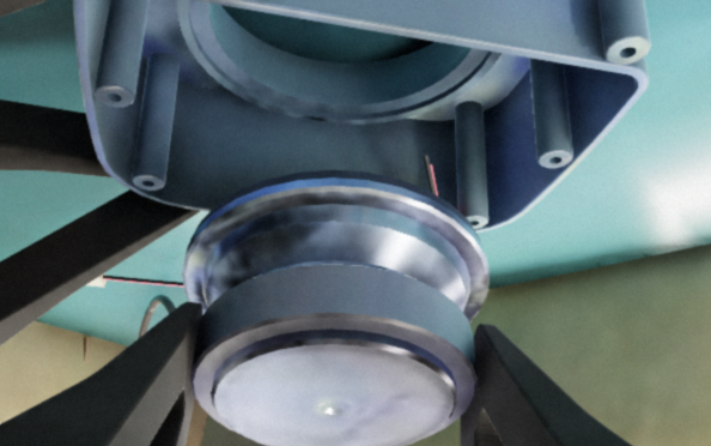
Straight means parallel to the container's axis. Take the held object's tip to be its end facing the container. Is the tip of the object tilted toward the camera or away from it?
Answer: away
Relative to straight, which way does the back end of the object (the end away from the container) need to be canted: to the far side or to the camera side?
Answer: Far side
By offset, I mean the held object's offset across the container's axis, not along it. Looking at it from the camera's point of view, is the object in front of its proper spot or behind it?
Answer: behind
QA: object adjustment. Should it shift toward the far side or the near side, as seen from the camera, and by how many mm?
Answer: Near side, 18.1 mm
